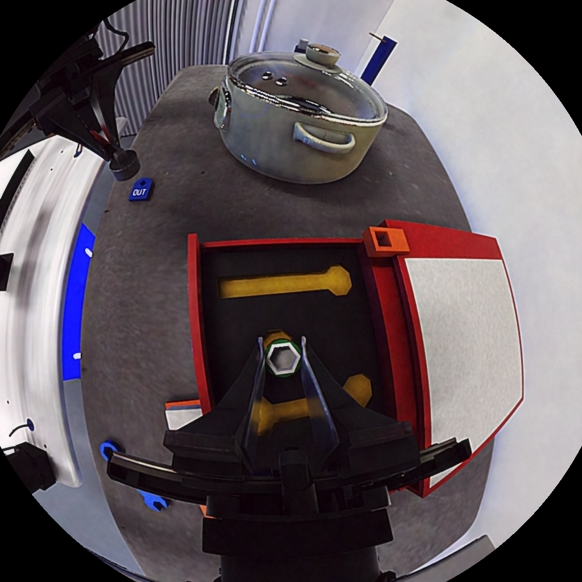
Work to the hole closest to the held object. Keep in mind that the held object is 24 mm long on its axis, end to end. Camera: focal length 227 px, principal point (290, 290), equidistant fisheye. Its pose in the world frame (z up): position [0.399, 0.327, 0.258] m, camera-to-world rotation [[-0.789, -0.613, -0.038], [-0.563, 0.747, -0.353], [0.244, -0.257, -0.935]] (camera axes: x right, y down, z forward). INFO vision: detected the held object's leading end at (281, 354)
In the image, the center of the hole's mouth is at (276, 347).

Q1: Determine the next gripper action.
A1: Swing the held object's back end 9.5° right and 5.3° up in the image, pivoting on its leading end. Shift the held object 2.1 mm left and 5.1 mm up in the image. Then guide it straight in.
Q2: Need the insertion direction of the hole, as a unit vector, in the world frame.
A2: [0.00, 0.00, -1.00]
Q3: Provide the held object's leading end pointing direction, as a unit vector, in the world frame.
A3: [-0.08, -0.17, -0.98]
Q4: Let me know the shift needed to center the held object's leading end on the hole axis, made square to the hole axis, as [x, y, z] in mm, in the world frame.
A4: [4.7, -2.9, 0.0]
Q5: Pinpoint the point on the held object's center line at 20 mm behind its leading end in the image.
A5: (282, 357)
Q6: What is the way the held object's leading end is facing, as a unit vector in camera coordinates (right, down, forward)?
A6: [-0.08, 0.17, 0.98]
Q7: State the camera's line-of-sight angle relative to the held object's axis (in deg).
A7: 6.4°
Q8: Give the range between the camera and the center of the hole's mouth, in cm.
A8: 15.9 cm
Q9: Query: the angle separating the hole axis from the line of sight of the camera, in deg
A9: 10.7°
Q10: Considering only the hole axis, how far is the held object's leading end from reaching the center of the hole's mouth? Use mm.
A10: Hard to tell from nearly end-on: probably 0 to 12 mm. A look from the side would help.
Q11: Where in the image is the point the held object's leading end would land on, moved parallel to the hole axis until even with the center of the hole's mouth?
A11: (279, 354)
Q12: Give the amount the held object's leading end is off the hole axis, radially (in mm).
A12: 5.5 mm
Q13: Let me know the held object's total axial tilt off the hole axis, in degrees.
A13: 10.9°
